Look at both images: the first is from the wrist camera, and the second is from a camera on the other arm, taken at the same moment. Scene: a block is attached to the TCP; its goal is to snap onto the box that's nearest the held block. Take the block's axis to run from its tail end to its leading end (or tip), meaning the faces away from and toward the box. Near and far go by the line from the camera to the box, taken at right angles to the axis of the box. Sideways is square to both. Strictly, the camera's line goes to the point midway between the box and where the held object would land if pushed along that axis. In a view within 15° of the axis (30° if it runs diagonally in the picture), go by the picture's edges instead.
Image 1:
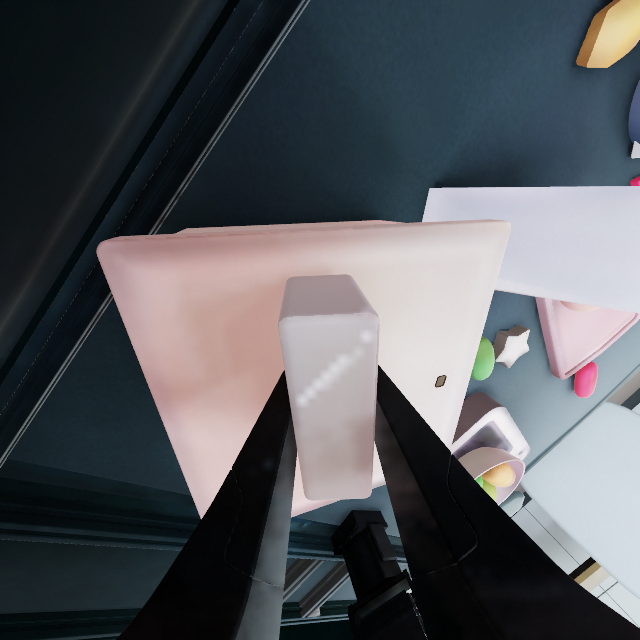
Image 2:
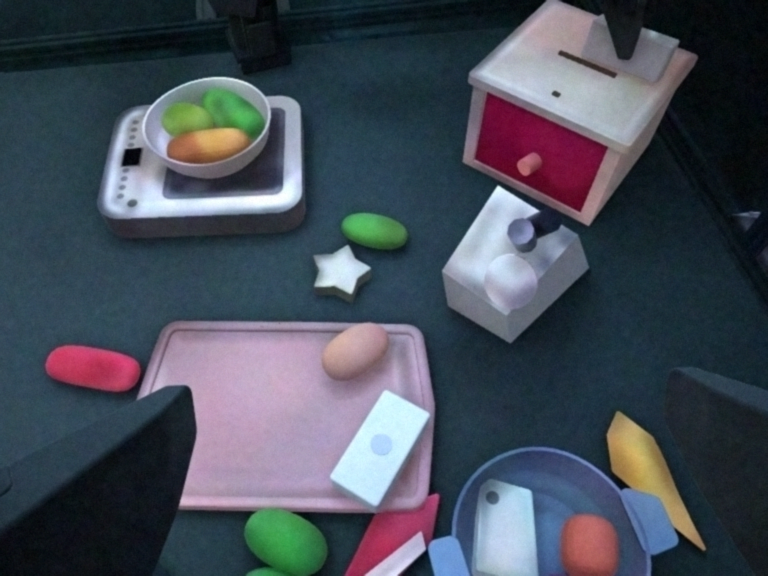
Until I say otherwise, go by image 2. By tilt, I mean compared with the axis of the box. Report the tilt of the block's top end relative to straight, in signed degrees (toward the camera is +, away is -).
-15°

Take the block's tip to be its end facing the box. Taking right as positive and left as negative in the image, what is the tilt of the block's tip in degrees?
-2°

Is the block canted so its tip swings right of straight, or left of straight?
Left

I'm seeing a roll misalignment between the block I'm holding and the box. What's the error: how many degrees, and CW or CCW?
2° CCW

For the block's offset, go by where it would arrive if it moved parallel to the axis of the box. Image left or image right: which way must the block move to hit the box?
Image left

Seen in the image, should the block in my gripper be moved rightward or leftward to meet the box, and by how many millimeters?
Leftward, 30 mm
